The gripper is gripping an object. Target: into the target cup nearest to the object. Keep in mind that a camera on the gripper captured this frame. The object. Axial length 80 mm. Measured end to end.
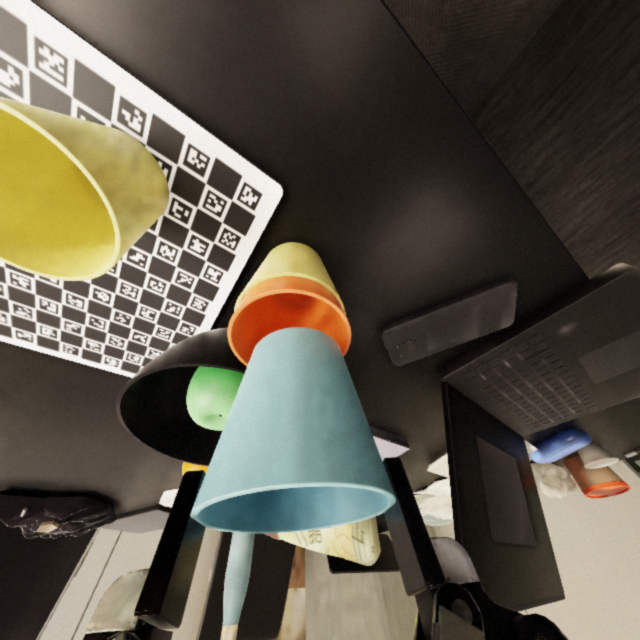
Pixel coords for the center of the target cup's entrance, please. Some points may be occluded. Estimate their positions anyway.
(291, 341)
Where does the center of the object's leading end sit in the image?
(297, 357)
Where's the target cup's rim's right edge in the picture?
(347, 343)
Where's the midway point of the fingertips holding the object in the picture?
(296, 451)
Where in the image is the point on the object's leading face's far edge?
(296, 383)
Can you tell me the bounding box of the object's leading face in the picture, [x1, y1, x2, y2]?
[253, 325, 341, 383]
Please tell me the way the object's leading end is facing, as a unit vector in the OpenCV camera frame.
[-0.07, -0.65, 0.76]
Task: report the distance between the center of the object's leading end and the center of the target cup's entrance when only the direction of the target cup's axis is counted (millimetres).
3.6 mm
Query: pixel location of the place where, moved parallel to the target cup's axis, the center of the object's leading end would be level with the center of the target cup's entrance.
(297, 353)
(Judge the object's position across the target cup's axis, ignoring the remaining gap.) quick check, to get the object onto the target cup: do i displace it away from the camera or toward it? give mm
toward the camera, 11.1 mm
